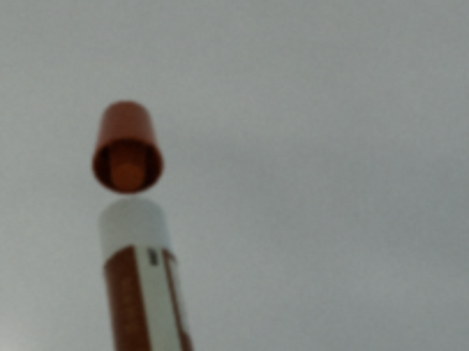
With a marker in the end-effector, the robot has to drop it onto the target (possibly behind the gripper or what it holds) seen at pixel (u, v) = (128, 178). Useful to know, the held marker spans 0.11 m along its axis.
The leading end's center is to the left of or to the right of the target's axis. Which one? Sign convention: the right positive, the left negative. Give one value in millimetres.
0.6

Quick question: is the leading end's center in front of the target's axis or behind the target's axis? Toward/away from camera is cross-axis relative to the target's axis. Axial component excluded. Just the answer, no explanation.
Behind

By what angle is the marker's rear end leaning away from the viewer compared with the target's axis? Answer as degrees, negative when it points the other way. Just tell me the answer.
4

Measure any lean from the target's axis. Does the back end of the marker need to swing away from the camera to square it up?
No

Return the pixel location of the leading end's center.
(131, 222)

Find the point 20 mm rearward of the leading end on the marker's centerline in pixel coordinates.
(141, 280)

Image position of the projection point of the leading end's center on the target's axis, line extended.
(129, 217)

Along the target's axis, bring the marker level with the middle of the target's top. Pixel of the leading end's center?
(130, 183)

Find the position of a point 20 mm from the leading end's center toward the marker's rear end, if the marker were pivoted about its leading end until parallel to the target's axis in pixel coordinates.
(133, 276)

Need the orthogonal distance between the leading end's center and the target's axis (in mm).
1.8
